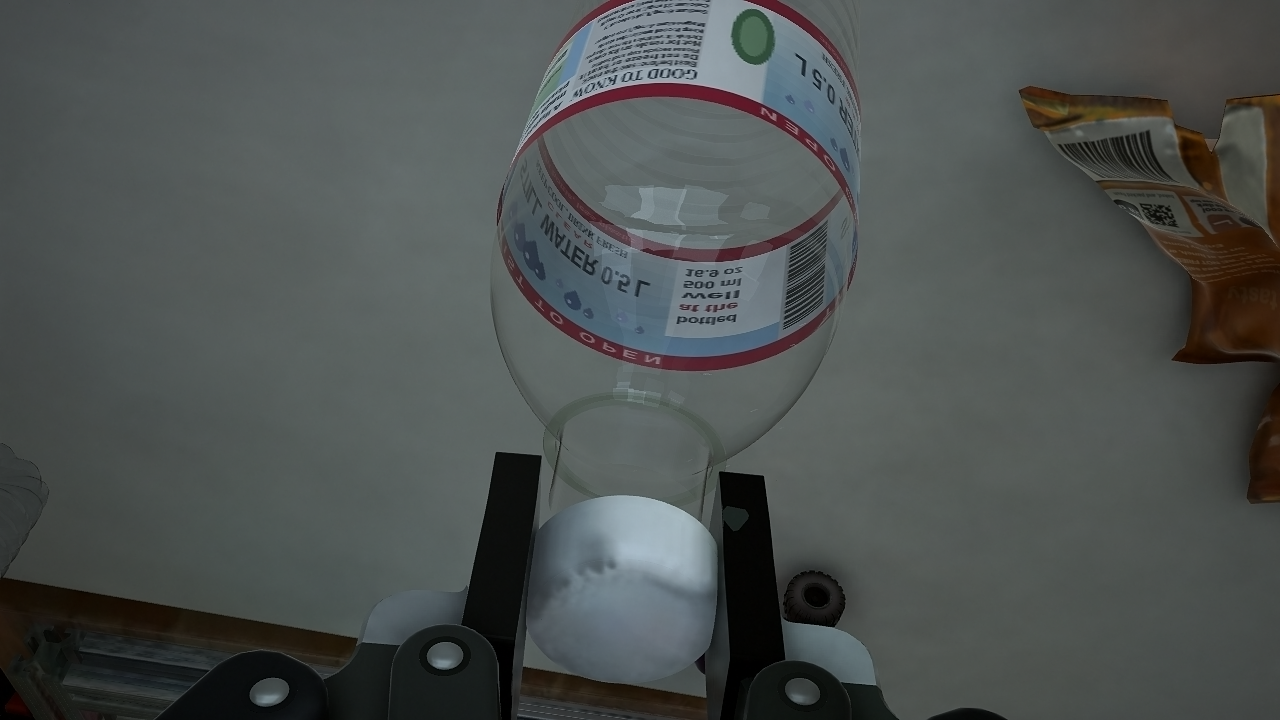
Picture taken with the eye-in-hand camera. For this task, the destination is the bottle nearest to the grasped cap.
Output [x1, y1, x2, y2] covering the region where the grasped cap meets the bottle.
[500, 370, 800, 670]
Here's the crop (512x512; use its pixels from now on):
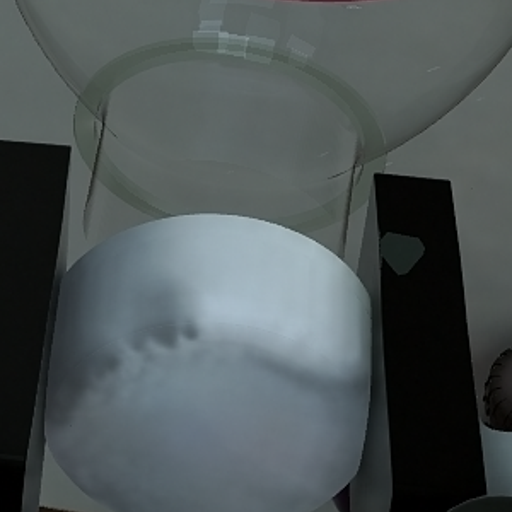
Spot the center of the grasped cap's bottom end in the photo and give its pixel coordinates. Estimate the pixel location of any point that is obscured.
[212, 330]
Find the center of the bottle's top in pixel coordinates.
[212, 240]
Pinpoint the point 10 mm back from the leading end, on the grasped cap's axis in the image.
[208, 421]
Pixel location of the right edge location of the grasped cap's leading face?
[375, 346]
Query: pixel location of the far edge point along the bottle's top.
[201, 312]
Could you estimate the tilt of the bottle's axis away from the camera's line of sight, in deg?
55°
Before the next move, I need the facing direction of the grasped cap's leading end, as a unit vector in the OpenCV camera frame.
[0.01, -0.60, 0.80]
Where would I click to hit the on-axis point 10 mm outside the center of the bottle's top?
[196, 341]
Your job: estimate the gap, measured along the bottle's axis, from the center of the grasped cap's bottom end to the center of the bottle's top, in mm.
4.3 mm
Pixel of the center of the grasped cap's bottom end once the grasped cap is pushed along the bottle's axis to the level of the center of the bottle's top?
[218, 289]
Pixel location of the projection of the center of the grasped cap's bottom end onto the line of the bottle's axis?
[205, 282]
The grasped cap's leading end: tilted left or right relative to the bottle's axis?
Left
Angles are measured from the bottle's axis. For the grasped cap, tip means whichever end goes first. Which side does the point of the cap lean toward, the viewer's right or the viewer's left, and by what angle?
The viewer's left, 5°
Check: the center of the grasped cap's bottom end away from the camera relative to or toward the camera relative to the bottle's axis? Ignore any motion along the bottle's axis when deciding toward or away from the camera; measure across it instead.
Away
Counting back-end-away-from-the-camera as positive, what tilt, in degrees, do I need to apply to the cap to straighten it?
12 degrees
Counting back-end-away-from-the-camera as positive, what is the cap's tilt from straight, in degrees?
-12 degrees
